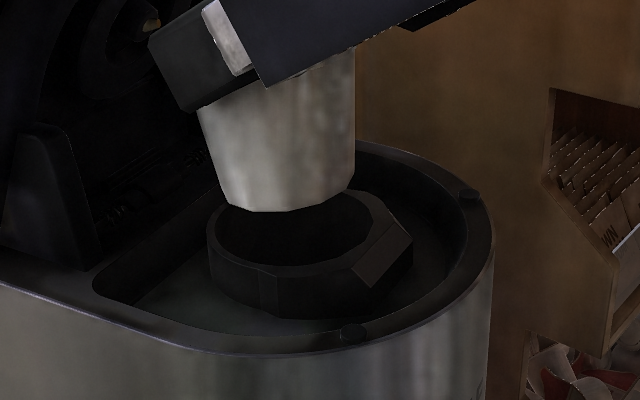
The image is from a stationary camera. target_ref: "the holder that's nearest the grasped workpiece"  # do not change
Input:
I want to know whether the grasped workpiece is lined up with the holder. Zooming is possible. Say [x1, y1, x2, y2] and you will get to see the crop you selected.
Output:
[150, 60, 440, 350]
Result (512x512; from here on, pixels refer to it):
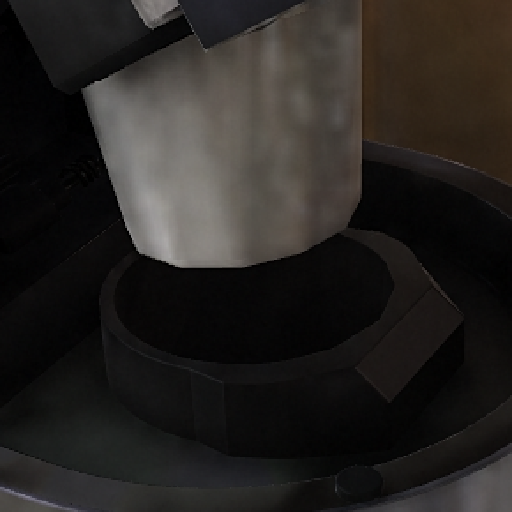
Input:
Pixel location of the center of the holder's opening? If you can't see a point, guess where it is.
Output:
(254, 289)
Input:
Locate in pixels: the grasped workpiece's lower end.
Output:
(244, 218)
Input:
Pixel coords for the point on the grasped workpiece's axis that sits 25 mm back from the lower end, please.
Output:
(221, 72)
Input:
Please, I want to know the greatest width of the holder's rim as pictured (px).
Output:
277 px
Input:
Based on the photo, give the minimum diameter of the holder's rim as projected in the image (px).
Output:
144 px
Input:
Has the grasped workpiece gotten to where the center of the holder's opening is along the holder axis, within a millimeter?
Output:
No
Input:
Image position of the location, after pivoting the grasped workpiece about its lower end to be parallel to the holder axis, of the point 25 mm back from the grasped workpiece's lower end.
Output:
(235, 75)
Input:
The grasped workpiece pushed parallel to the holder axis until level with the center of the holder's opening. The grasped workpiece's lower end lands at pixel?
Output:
(248, 289)
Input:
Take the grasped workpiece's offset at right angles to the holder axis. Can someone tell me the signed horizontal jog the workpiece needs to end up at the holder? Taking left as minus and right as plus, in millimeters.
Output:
+1 mm
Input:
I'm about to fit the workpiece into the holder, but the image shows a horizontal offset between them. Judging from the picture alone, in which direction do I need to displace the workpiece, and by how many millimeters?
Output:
Right, 1 mm.
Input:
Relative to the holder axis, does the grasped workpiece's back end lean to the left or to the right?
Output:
Left
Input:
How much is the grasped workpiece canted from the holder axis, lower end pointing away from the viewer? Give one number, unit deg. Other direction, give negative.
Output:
-4.0
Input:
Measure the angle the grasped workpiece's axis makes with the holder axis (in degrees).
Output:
6.5 degrees
